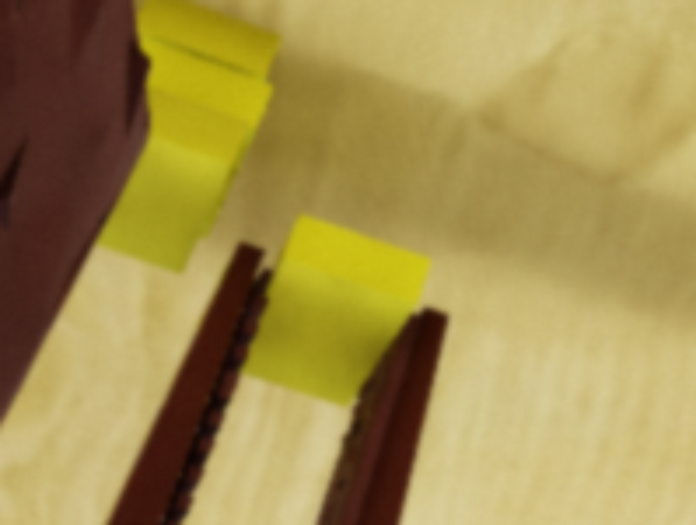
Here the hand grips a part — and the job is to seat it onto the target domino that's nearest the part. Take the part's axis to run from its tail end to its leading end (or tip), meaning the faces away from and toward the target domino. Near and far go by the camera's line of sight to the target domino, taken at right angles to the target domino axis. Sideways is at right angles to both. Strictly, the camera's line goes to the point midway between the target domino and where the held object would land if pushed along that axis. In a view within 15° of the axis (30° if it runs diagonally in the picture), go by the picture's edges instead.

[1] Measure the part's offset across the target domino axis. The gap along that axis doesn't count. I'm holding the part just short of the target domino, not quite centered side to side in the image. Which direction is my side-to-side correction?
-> Leftward.
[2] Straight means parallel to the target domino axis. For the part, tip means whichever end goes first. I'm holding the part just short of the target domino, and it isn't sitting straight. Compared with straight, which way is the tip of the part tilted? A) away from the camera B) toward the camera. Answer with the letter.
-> A
